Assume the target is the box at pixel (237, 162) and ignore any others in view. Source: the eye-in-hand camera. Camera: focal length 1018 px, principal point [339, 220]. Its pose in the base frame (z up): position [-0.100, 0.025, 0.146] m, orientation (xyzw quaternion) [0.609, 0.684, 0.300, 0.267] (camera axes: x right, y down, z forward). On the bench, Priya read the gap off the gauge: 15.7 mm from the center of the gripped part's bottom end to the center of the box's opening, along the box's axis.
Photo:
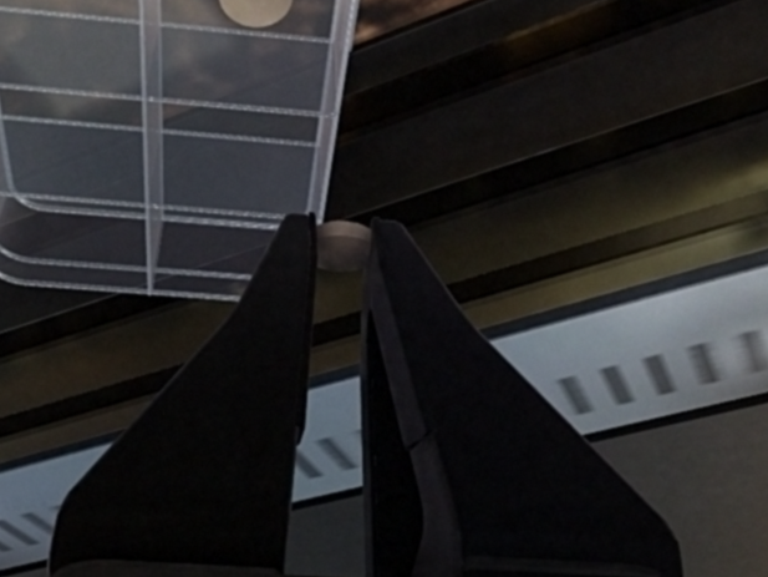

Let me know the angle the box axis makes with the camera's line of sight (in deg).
44

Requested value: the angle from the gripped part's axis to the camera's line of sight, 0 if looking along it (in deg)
61

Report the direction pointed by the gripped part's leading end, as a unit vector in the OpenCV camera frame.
[0.02, -0.87, 0.49]

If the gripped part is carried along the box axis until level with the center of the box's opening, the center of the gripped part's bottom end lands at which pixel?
[340, 164]

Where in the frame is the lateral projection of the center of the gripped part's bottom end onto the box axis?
[230, 231]

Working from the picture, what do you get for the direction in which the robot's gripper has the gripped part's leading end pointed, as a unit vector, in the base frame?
[-0.23, -0.01, -0.97]

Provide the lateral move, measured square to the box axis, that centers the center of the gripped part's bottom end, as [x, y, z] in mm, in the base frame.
[1.7, -17.4, 0.0]

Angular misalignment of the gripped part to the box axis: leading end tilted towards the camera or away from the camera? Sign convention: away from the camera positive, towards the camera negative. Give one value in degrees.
-13

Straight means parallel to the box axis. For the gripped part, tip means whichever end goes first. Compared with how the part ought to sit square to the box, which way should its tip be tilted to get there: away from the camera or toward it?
Away from the camera

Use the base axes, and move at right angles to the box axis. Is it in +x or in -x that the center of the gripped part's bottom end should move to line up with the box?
+x

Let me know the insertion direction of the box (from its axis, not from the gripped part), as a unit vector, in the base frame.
[0.00, 0.00, -1.00]

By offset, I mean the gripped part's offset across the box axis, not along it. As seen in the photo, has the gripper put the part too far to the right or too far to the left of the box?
It has put it too far to the right.

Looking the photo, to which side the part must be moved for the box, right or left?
Left
